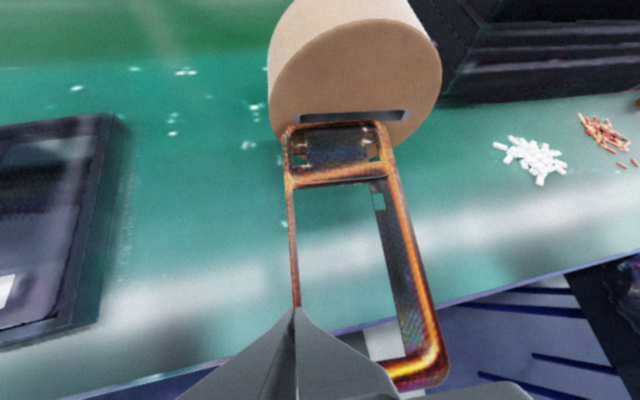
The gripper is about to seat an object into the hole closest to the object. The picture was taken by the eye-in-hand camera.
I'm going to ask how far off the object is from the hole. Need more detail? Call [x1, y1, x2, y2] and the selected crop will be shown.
[160, 20, 540, 400]
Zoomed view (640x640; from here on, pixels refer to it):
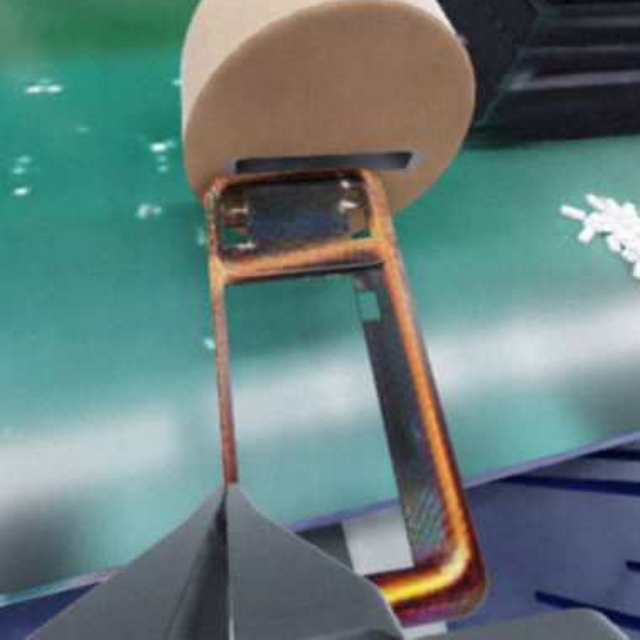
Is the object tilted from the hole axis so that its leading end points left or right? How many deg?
2° right
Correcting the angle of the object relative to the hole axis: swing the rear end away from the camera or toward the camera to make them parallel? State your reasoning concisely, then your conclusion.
If it were straight, the object would be seen about 46° from end-on
It's seen about 51° from end-on
Its rear end leans 51 - 46 = 5° away from the camera, so its leading end points toward the camera
Final answer: Toward
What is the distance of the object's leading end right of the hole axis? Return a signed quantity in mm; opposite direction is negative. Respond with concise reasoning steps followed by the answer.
Leading end at (291, 176), hole at (325, 164)
Gap along the axis ≈ 0.6 mm
Pushed straight in, it lands at (291, 175)
Its miss has a component of 35.6 px left
Scale that way ≈ 2.24 px/mm
Offset = 35.6 / 2.24 = 15.9 mm
Final answer: -15.9
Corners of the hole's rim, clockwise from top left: (235, 159), (414, 151), (405, 168), (235, 177)
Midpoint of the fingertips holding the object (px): (229, 502)
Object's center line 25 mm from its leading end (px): (299, 223)
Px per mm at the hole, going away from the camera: 1.6
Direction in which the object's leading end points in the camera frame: [-0.12, -0.93, 0.34]
